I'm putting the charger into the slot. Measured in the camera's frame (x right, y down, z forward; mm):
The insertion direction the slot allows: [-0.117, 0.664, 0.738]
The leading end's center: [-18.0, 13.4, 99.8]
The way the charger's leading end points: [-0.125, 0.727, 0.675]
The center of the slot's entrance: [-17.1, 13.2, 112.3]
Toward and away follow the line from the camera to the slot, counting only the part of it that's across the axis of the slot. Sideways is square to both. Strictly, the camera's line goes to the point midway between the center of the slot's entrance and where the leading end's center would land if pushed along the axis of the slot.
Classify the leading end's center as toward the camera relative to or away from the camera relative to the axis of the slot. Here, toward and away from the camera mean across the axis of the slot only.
toward
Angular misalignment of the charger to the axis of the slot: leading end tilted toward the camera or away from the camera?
toward
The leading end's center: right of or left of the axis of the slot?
left
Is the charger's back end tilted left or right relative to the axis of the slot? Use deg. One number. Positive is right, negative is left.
1
